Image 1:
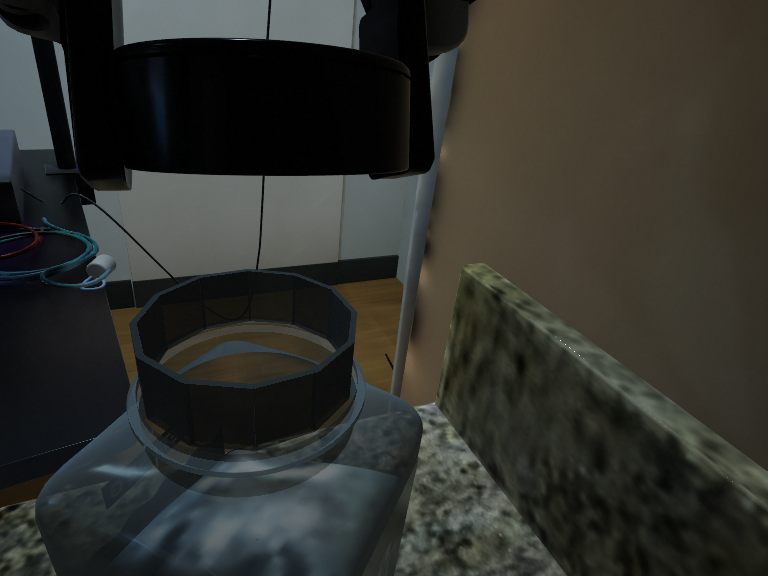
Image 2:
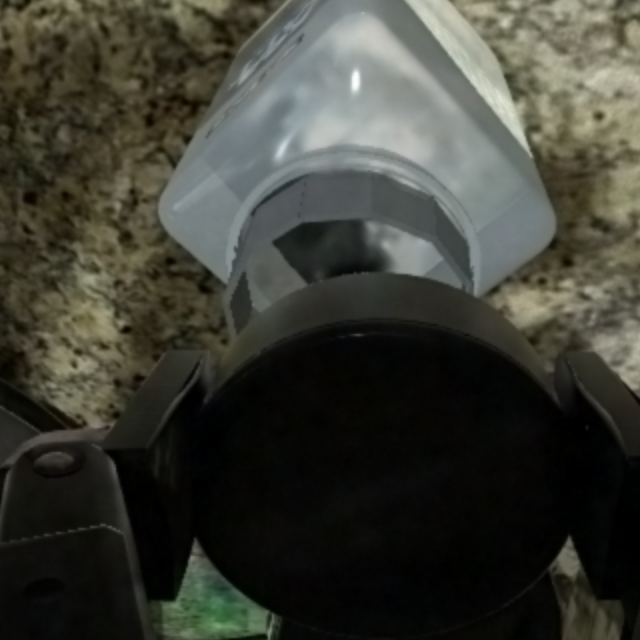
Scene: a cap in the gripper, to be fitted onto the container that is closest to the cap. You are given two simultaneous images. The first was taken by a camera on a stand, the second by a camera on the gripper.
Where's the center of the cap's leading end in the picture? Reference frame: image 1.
(274, 167)

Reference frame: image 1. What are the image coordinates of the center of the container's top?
(250, 317)

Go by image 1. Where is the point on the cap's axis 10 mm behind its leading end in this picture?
(272, 115)

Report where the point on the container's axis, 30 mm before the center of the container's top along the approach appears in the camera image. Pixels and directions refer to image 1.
(246, 188)

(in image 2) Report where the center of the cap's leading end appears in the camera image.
(382, 435)

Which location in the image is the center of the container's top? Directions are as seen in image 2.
(350, 322)

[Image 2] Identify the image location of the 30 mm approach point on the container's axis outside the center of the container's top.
(342, 435)

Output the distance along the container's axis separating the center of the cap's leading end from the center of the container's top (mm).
33.3

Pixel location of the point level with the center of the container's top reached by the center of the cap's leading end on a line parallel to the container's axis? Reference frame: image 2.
(383, 307)

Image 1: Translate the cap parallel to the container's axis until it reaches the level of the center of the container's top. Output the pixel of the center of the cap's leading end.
(275, 306)

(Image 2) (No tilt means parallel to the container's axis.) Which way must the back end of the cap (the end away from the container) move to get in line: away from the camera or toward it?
Away from the camera

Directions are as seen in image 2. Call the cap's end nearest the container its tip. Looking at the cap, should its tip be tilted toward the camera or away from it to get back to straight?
toward

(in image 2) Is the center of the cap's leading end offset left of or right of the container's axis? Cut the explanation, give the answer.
right

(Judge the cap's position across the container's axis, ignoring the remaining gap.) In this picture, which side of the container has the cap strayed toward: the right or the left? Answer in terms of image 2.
It has strayed toward the right.

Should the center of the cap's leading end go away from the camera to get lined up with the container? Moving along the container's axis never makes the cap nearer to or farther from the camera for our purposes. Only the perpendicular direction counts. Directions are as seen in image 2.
yes
